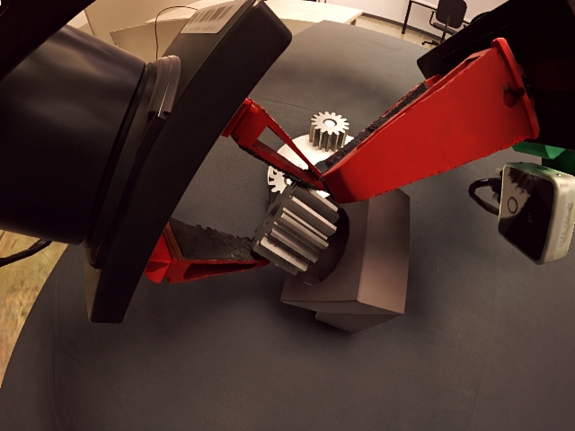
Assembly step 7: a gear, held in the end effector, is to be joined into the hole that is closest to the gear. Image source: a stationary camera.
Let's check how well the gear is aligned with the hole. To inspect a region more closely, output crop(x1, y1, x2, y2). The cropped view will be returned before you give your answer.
crop(240, 180, 400, 340)
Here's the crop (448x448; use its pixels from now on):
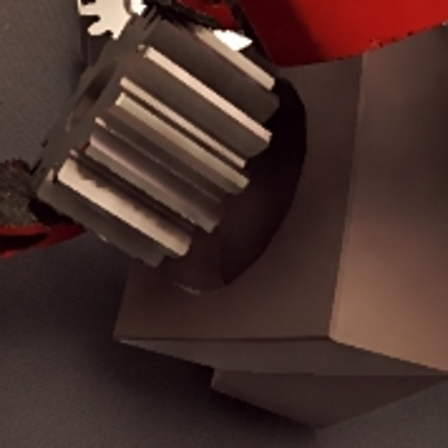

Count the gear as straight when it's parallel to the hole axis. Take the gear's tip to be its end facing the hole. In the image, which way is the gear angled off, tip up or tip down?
Tip down

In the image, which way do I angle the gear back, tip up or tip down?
Tip up

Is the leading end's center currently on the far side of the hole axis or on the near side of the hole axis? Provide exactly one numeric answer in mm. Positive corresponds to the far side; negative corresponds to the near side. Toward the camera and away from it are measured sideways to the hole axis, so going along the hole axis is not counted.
-0.3

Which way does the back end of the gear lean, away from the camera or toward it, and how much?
Away from the camera, 7 degrees.

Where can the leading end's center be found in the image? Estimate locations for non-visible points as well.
[202, 167]

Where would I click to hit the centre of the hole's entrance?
[226, 180]

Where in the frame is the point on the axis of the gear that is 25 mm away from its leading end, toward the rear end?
[92, 94]

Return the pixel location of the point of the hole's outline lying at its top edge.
[272, 72]

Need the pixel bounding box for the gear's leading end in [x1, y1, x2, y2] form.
[135, 75, 278, 266]

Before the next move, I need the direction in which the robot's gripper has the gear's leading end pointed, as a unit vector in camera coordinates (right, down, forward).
[0.80, 0.55, 0.23]

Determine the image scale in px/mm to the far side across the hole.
2.6

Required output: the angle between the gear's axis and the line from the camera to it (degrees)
69 degrees

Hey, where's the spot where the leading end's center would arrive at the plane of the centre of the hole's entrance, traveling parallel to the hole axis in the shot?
[228, 179]

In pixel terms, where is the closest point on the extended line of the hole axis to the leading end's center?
[201, 169]
